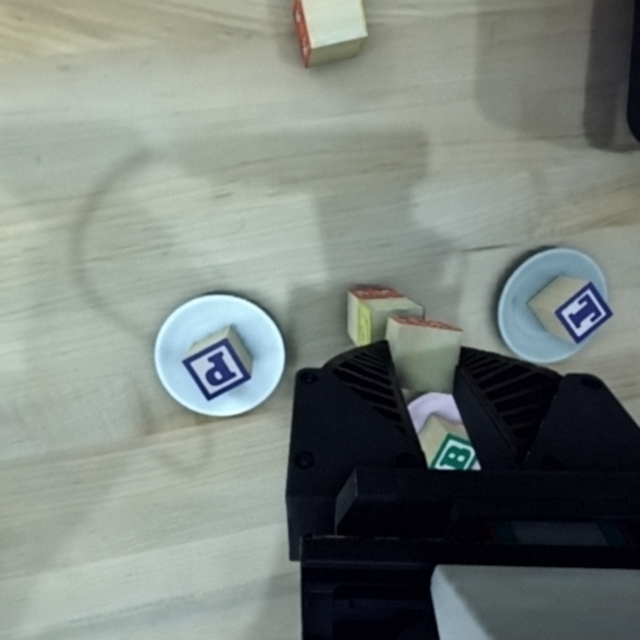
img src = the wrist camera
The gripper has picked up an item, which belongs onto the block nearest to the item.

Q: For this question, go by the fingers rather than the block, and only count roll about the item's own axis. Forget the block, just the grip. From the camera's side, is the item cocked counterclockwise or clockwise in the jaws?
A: clockwise

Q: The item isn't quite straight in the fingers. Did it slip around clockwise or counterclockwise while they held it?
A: It slipped around clockwise, 6 degrees.

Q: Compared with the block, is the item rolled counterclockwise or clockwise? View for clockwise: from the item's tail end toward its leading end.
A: Clockwise

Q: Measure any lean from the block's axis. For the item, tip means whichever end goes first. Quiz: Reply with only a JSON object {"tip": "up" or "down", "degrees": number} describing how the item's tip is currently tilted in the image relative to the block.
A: {"tip": "down", "degrees": 7}

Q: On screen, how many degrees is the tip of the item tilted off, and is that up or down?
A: 7°, down

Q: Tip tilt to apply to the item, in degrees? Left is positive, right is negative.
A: +7°

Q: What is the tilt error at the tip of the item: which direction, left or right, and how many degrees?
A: Right, 7°

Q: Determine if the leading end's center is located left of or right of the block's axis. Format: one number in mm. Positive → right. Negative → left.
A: 5.7

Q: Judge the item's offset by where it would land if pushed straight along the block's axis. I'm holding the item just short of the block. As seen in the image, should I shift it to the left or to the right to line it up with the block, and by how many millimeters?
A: To the left, 5.7 mm

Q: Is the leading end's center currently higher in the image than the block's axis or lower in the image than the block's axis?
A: Lower

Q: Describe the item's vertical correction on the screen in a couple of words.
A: Move it up

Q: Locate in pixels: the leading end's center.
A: [412, 347]

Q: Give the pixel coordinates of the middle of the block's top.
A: [397, 335]

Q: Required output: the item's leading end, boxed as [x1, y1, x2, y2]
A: [380, 315, 444, 378]

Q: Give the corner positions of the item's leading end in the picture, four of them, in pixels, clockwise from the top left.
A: [388, 315], [444, 322], [435, 378], [380, 371]

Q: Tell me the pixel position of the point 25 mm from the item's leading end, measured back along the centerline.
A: [424, 357]

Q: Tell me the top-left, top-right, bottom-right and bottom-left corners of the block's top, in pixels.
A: [370, 311], [425, 307], [423, 358], [370, 362]

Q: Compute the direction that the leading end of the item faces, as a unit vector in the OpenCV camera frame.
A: [0.01, -0.11, 0.99]

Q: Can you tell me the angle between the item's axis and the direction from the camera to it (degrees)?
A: 16 deg

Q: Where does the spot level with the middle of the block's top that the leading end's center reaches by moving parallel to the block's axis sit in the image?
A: [407, 343]

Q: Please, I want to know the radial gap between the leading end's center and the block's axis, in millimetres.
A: 7.3 mm
